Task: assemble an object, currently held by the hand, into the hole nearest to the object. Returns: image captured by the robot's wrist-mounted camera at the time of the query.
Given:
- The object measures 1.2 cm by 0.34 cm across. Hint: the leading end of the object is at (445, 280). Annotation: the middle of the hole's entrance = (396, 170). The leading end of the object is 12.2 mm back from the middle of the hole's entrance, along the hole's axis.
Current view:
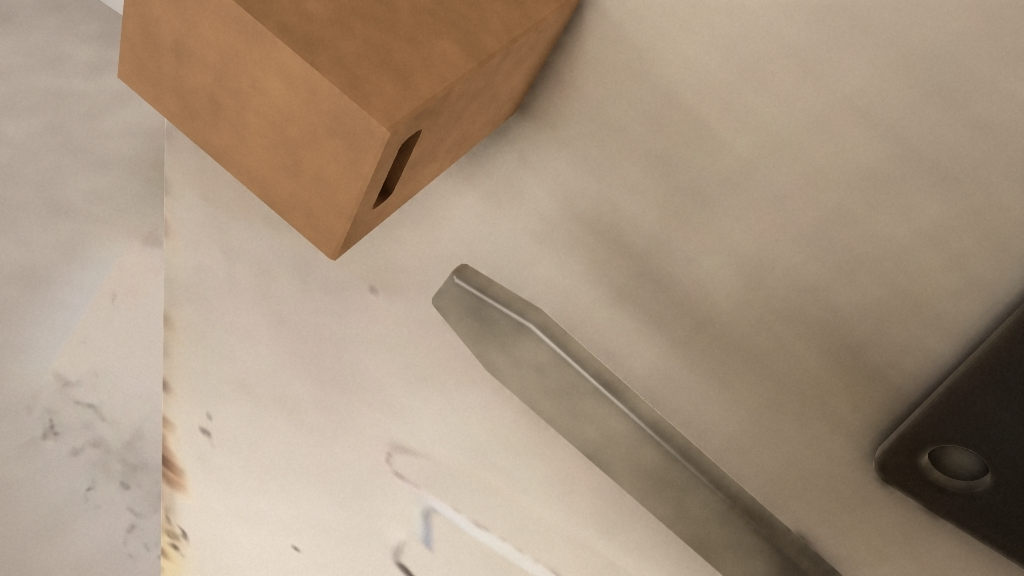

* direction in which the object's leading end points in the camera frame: [-0.75, -0.66, 0.00]
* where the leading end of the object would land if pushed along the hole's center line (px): (366, 214)
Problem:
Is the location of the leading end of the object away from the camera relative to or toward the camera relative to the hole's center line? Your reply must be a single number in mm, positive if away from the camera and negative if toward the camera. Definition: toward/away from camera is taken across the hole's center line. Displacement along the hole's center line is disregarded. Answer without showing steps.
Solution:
+2.7
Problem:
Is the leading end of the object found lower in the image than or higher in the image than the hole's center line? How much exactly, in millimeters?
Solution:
lower, 6.1 mm
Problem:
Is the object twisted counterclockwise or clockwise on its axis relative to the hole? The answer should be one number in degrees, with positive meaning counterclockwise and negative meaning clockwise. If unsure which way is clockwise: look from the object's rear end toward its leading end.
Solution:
-4
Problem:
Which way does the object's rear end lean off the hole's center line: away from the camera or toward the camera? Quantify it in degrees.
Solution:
away, 4°
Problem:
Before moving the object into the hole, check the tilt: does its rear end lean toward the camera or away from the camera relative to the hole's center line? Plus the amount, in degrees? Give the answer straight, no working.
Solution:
away, 4°
